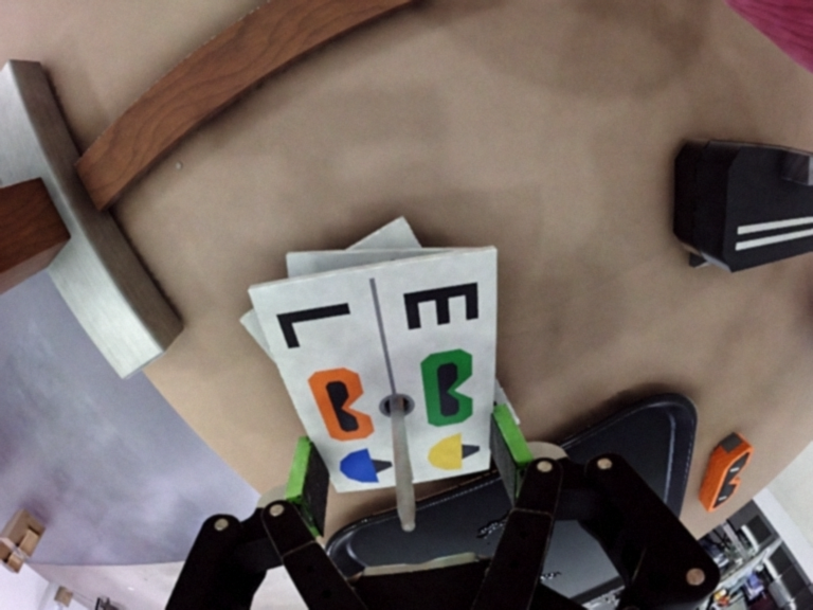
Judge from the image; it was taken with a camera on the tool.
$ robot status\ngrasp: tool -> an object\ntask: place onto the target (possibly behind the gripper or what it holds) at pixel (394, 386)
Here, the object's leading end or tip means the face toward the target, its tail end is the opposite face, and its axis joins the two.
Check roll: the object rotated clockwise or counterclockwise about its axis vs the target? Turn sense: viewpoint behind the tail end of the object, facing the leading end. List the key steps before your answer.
Across its leading end, its midline runs from (301, 412) to (492, 382)
Matched to the target, that would run from (298, 404) to (490, 391)
So it's rolled about 8° counterclockwise
So: counterclockwise
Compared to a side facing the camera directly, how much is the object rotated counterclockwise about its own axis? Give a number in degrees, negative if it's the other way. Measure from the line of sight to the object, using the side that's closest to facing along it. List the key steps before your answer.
Across its leading end, its midline runs from (301, 412) to (492, 382)
Square to the camera, that would run from (299, 409) to (491, 386)
So it's rolled about 3° counterclockwise
So: 3
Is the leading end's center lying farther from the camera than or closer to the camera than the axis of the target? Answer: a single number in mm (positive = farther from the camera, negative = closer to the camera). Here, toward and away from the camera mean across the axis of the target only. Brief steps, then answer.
Leading end at (396, 399), target at (394, 386)
Gap along the axis ≈ 12.2 mm
Pushed straight on, it lands at (394, 380)
Its miss has a component of 5.9 px closer to the camera
Scale that way ≈ 2.03 px/mm
Offset = 5.9 / 2.03 = 2.9 mm
So: -2.9
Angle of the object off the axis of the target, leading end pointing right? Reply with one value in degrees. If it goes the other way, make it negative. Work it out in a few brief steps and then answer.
Leading end at (396, 399)
10 mm back along its center line: (398, 420)
If it were straight, that would be at (397, 417)
The difference has a component of 0.7 px right
At about 2.91 px/mm, that's 0.7 / 2.91 = 0.2 mm
Its tail end leans asin(0.2 / 10) = 1° that way, so its leading end points left
So: -1
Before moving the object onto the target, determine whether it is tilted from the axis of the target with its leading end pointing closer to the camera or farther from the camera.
closer
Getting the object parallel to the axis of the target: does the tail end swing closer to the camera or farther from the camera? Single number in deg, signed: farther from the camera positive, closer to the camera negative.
-7
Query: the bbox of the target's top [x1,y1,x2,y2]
[284, 248, 498, 477]
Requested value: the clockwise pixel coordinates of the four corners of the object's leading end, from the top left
(250, 284), (493, 245), (487, 463), (337, 487)
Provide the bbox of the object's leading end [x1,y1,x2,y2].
[250, 245, 493, 487]
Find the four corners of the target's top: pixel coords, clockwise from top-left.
(284, 253), (498, 248), (470, 469), (322, 477)
